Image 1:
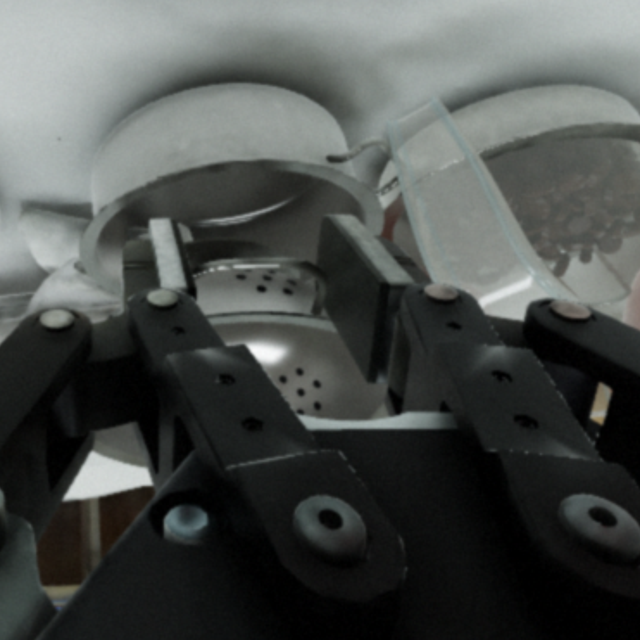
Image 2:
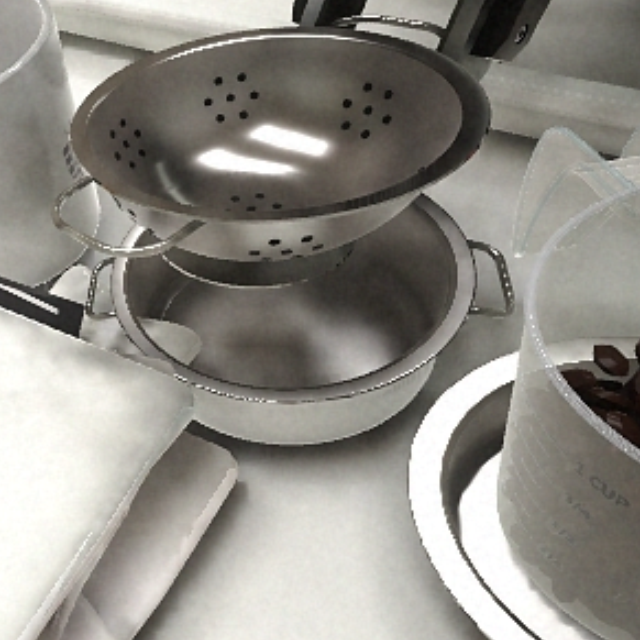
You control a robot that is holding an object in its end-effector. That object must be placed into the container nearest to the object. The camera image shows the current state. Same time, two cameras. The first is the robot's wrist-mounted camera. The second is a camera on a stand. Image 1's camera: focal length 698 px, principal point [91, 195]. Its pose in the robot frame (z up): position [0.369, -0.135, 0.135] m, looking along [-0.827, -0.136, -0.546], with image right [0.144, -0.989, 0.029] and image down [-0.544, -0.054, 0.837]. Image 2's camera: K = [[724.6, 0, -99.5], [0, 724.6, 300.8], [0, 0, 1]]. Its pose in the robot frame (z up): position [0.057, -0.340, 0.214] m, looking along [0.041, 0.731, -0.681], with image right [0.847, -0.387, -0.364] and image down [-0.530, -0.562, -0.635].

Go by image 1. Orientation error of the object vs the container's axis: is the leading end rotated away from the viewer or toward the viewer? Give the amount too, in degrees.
9° away
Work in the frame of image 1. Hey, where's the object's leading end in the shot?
[211, 290]
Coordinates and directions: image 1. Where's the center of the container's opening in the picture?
[227, 248]
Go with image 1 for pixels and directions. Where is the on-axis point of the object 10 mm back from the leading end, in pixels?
[215, 317]
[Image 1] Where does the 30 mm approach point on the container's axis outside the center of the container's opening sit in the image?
[240, 332]
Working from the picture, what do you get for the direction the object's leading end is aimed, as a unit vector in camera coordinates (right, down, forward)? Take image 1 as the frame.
[0.00, -0.75, 0.66]
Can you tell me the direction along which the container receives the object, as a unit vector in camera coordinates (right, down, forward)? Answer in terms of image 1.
[-0.03, -0.84, 0.55]
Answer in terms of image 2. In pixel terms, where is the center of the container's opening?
[274, 266]
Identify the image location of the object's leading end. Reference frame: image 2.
[250, 227]
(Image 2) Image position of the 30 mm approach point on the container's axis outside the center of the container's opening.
[273, 196]
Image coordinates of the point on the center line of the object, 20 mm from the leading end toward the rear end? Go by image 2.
[253, 172]
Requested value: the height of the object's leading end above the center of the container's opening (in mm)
14.6
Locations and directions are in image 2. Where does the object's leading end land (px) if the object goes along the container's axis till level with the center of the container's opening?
[251, 259]
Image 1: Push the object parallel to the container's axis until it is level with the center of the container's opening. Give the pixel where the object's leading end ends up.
[206, 251]
